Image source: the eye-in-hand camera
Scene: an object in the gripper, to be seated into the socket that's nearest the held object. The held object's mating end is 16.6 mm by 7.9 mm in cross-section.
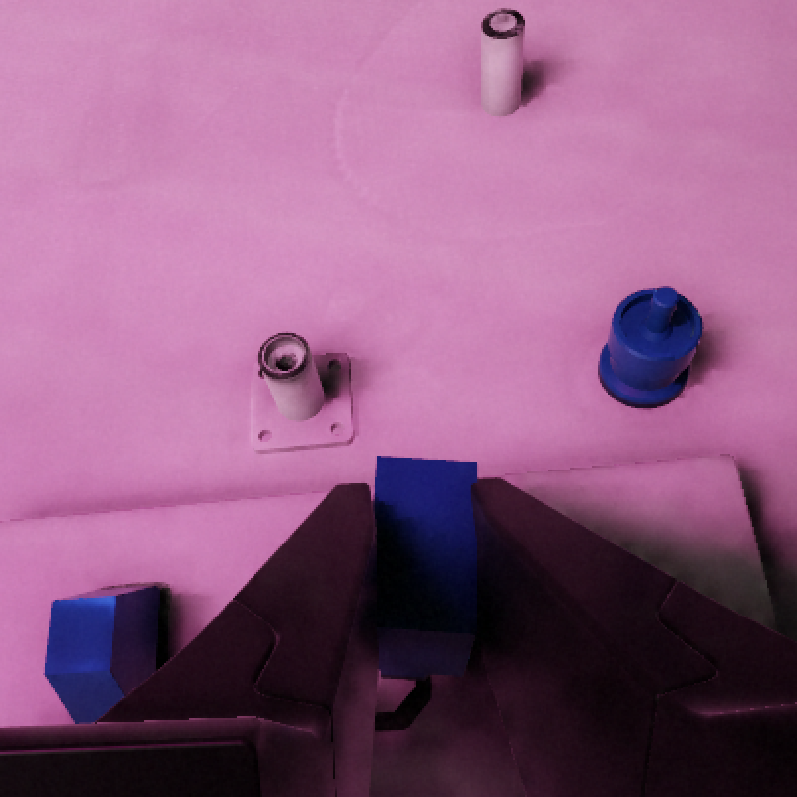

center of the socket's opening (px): (378, 646)
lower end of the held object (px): (412, 619)
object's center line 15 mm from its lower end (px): (418, 578)
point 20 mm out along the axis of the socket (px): (361, 608)
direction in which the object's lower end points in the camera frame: [0.02, 0.51, 0.86]
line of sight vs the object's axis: 20 deg
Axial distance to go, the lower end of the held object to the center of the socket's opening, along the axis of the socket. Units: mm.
Hard to tell from nearly end-on: probably 0 to 12 mm. A look from the side would help.
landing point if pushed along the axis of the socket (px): (413, 626)
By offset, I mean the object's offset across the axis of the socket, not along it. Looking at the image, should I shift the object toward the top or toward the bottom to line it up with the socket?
Shift it toward the bottom of the image.
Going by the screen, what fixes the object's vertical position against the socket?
Bring it lower
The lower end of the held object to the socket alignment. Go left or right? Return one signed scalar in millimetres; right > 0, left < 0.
-5
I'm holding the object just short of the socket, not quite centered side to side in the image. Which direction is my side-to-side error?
Rightward.
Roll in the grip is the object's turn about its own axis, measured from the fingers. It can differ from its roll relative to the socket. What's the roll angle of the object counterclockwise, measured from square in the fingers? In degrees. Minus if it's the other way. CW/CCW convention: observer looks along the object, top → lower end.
-7
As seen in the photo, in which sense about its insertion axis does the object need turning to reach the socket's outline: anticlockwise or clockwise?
anticlockwise
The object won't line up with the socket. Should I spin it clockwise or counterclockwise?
Spin it 6° counterclockwise.
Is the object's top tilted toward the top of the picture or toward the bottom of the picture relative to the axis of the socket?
up
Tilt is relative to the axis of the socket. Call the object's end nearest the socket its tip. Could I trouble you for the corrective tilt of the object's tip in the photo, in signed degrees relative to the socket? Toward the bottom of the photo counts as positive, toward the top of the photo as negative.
-5°
